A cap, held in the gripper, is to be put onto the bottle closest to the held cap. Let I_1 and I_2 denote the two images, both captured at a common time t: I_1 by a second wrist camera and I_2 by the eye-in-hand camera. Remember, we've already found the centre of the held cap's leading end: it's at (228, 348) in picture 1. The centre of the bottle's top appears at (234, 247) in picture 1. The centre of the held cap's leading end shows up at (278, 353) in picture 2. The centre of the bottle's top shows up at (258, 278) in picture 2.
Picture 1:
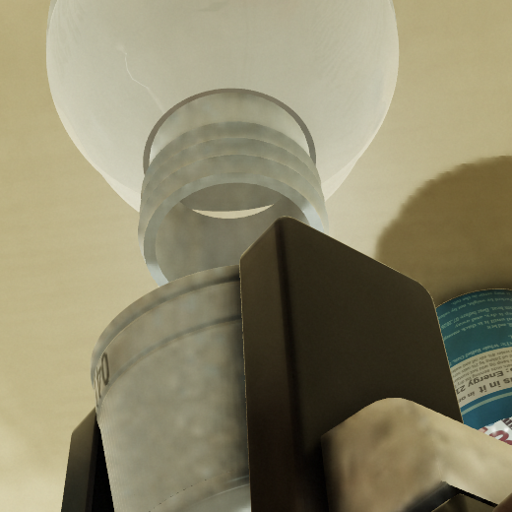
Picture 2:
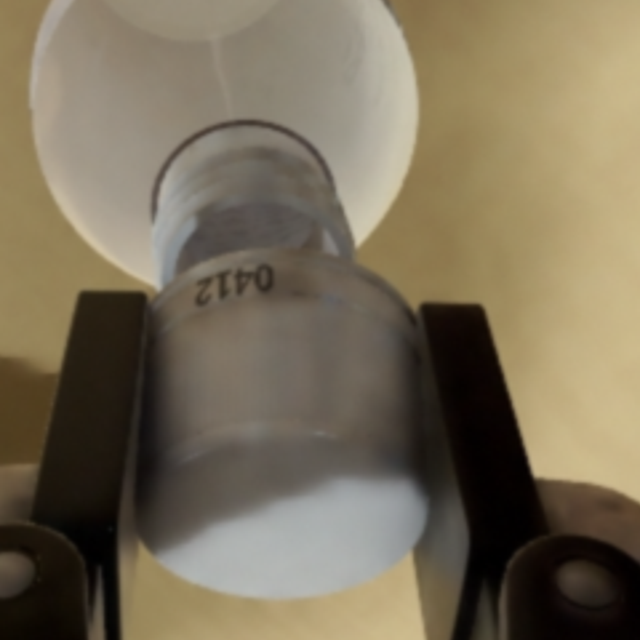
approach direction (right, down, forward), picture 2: [-0.12, -0.54, 0.84]

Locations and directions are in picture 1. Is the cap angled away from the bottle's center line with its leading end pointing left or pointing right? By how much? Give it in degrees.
8° left

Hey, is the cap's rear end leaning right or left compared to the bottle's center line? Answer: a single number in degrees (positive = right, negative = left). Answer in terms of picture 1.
8
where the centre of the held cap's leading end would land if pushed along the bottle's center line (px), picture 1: (223, 240)
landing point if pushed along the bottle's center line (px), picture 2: (261, 265)

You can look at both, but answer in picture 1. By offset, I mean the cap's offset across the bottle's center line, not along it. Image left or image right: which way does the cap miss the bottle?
Image left

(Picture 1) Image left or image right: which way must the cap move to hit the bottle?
Image right

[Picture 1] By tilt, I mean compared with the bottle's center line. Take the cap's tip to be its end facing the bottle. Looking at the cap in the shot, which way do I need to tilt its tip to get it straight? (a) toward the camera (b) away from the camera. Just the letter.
b

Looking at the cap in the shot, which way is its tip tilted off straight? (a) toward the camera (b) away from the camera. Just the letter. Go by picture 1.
a
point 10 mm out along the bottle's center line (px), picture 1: (237, 296)

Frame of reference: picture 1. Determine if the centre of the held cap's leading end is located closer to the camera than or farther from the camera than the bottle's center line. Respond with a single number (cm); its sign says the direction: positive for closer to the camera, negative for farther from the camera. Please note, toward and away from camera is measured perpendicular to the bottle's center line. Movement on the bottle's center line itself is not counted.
0.1

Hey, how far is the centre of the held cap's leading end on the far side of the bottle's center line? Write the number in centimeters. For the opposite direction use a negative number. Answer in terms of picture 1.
-0.1
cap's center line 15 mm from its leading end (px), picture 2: (279, 458)
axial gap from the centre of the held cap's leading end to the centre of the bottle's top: 2.1 cm
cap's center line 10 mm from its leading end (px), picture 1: (245, 424)
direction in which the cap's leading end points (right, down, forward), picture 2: [-0.02, -0.73, 0.69]
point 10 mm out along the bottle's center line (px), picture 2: (265, 318)

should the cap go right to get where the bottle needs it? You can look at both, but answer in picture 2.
no

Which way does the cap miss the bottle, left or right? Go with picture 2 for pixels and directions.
right
